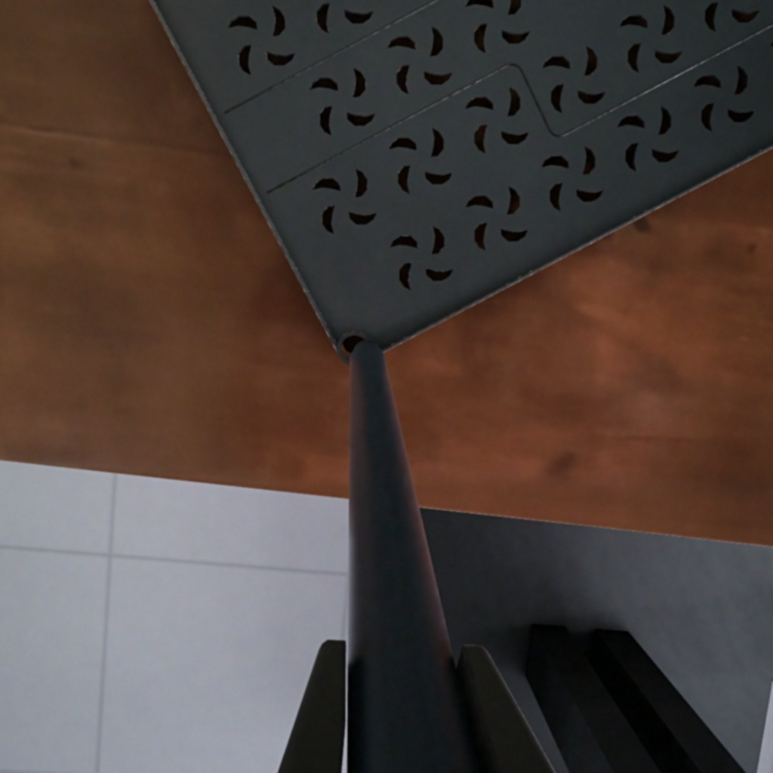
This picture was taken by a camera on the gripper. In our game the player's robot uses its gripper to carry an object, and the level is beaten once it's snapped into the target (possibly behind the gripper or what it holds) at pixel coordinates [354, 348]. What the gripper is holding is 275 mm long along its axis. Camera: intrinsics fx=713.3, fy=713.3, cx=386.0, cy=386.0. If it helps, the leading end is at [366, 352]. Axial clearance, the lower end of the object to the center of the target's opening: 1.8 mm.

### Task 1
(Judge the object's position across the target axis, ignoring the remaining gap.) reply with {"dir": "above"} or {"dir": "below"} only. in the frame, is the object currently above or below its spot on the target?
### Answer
{"dir": "below"}
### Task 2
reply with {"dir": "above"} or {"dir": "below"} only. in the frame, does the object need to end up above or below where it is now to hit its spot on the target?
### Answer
{"dir": "above"}
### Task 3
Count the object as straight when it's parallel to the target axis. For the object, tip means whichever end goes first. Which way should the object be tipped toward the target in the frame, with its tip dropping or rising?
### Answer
dropping
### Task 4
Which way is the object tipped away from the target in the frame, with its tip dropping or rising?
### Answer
rising
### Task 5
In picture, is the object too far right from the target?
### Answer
Yes
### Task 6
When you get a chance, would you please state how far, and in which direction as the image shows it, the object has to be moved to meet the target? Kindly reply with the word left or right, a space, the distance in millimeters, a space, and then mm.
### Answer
left 6 mm
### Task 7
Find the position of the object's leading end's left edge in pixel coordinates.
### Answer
[353, 353]
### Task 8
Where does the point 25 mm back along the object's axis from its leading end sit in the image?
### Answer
[367, 364]
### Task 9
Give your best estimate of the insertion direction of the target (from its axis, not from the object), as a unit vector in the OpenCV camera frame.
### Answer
[-0.05, -0.12, 0.99]
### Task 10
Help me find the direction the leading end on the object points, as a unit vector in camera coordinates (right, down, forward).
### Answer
[-0.05, -0.24, 0.97]
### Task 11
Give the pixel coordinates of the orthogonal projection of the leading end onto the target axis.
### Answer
[354, 349]
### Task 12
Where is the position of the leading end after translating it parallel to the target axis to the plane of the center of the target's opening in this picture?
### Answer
[366, 352]
